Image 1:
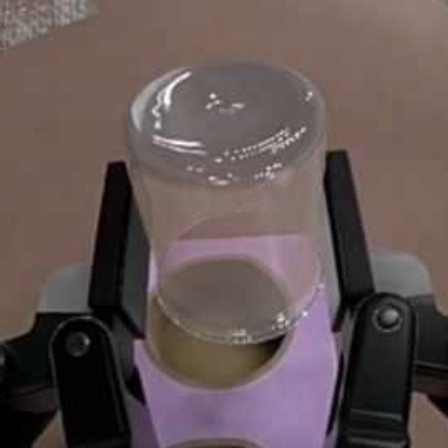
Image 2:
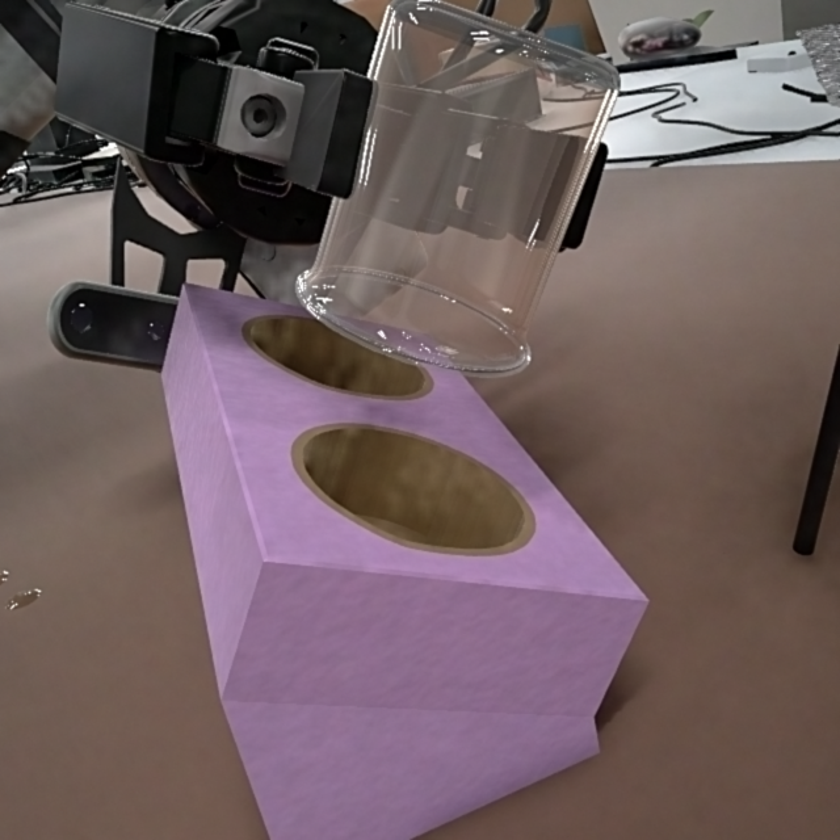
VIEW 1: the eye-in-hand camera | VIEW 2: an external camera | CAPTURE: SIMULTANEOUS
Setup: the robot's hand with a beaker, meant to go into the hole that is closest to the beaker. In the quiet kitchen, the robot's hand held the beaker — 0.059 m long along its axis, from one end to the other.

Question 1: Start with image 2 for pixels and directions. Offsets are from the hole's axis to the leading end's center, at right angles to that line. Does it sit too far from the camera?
No.

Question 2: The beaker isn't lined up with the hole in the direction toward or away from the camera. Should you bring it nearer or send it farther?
Farther

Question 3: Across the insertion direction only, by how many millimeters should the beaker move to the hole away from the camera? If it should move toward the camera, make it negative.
+1 mm

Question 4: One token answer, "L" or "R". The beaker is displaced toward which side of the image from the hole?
L

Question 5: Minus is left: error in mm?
-11 mm

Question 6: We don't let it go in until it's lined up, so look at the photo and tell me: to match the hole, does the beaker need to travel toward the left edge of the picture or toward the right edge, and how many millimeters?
Toward the right edge, 11 mm

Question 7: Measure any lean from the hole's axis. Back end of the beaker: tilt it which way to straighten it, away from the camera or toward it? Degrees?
Away from the camera, 2°

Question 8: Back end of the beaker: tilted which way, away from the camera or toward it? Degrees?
Toward the camera, 2°
